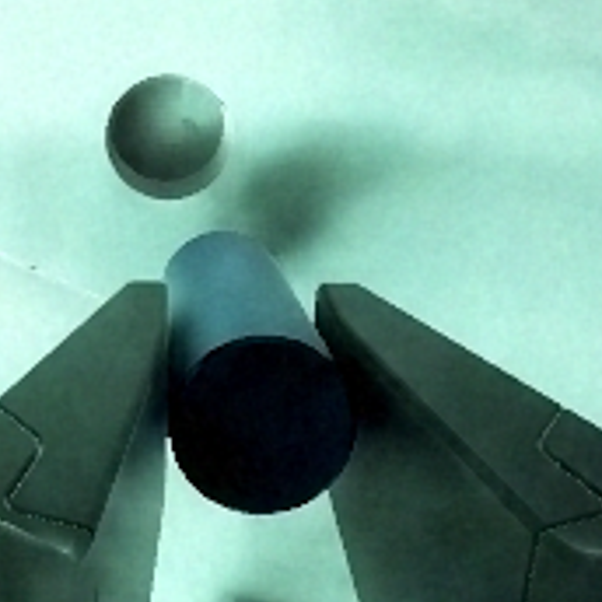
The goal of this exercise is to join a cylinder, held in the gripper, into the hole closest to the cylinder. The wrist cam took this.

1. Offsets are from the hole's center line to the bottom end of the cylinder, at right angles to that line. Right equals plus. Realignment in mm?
-6.4 mm

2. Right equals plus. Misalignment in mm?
6.4 mm

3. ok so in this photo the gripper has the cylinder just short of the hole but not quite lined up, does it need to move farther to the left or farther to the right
farther to the left

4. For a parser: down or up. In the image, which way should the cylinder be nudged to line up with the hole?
up

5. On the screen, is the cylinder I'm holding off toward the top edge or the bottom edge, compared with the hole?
bottom

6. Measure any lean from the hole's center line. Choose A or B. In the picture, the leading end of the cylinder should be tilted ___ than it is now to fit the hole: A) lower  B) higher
B

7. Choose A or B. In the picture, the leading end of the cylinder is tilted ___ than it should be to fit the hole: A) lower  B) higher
A

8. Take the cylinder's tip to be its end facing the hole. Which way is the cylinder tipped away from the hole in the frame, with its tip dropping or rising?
dropping
